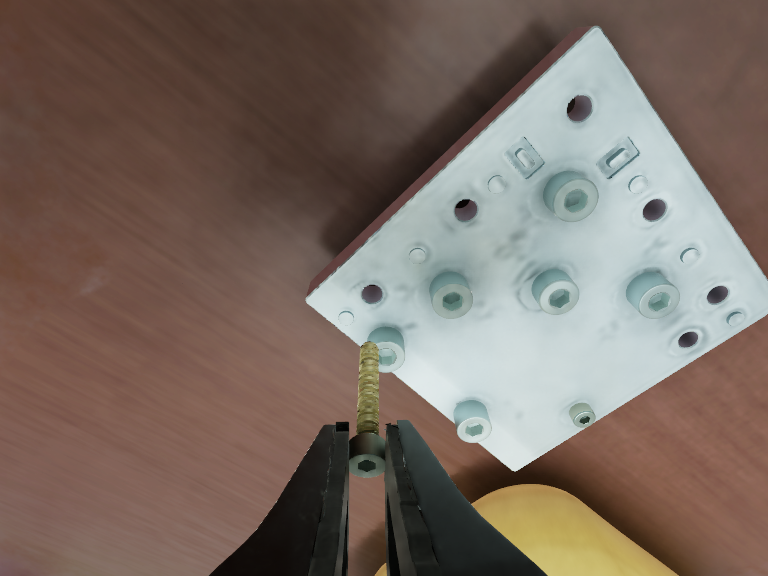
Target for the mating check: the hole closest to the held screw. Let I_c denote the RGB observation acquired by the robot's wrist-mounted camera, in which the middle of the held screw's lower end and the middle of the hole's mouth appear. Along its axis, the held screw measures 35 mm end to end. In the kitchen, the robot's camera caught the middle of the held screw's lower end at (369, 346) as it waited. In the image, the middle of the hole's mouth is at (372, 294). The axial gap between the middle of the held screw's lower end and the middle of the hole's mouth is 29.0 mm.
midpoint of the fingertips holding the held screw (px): (367, 446)
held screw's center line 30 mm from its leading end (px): (367, 444)
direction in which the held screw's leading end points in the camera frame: [-0.01, -0.58, 0.81]
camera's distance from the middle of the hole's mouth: 14.7 cm
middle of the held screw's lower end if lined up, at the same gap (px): (371, 347)
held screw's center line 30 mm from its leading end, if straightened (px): (367, 430)
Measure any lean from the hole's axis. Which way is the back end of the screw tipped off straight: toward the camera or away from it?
The back end is tipped away from the camera.
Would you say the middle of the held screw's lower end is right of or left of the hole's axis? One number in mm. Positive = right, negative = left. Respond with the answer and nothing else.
0
